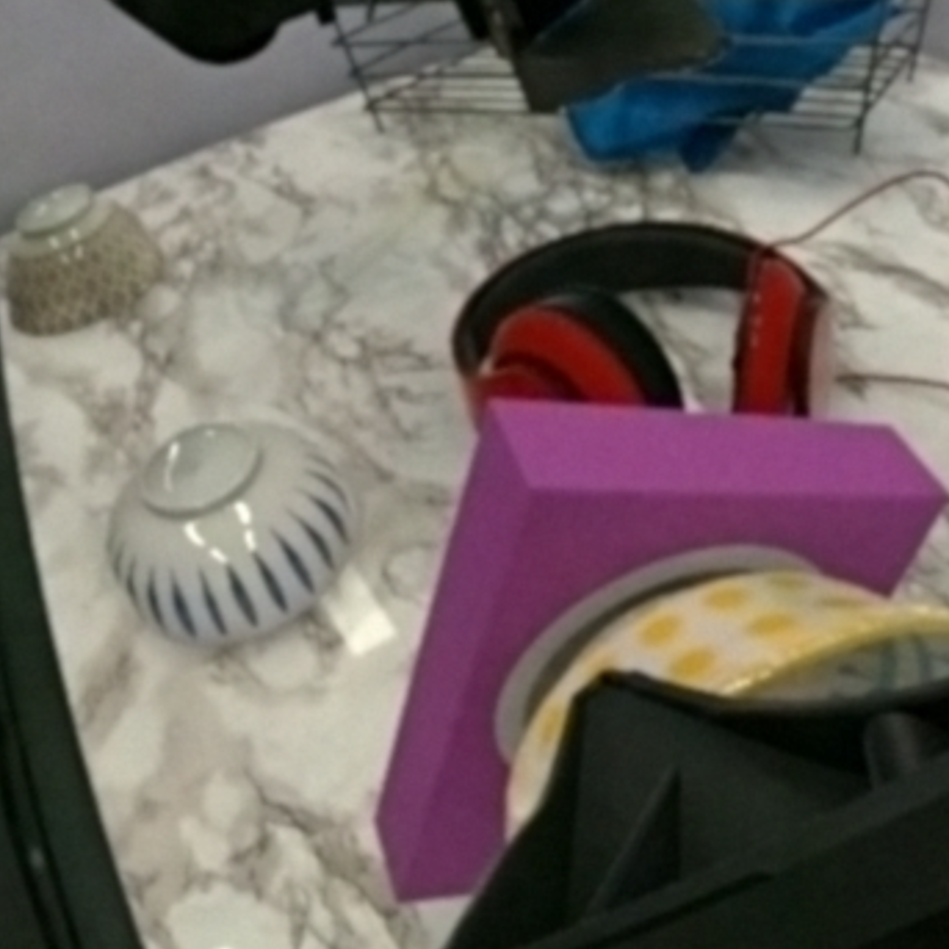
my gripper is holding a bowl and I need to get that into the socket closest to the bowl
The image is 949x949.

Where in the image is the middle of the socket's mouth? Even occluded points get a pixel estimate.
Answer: (672,683)
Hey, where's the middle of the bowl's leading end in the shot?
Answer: (659,673)
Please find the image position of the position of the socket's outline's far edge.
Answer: (708,751)
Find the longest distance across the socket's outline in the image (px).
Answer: 313 px
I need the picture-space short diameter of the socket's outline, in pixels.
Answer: 173 px
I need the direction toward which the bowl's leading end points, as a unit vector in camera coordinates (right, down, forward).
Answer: [-0.46, -0.54, 0.70]
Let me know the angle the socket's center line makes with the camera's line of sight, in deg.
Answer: 56 deg
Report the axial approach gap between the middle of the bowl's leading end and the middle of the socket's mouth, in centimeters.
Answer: 0.4 cm
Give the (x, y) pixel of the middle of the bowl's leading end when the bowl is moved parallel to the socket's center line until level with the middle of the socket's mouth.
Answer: (653,660)
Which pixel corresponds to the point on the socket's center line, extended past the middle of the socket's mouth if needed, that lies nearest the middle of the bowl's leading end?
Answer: (679,695)
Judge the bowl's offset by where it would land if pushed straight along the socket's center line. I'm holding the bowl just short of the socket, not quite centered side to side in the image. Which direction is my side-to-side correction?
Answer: Rightward.
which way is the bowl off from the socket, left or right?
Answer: left
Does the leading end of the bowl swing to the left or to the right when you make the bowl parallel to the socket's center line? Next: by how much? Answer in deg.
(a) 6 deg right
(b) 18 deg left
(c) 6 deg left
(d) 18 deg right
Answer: a
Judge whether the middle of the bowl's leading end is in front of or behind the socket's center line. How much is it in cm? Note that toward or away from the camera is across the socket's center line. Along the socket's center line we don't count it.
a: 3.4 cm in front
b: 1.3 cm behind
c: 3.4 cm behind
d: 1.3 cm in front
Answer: d
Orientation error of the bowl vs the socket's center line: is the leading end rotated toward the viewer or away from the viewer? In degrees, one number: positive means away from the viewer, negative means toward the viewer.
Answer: 1
